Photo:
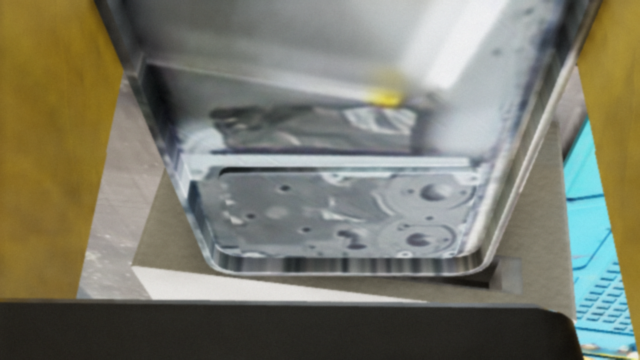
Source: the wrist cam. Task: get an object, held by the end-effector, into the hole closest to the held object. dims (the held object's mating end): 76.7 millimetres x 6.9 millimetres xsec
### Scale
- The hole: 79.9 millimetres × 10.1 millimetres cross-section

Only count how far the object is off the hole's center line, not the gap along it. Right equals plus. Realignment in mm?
4 mm
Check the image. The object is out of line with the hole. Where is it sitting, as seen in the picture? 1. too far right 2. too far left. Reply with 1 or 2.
2
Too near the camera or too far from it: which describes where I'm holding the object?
Too near the camera.
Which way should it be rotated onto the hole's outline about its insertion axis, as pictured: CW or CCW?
CW
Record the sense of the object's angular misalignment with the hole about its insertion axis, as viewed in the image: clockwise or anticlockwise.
anticlockwise
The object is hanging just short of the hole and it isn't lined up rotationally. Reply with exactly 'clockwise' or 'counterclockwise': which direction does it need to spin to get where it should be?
clockwise
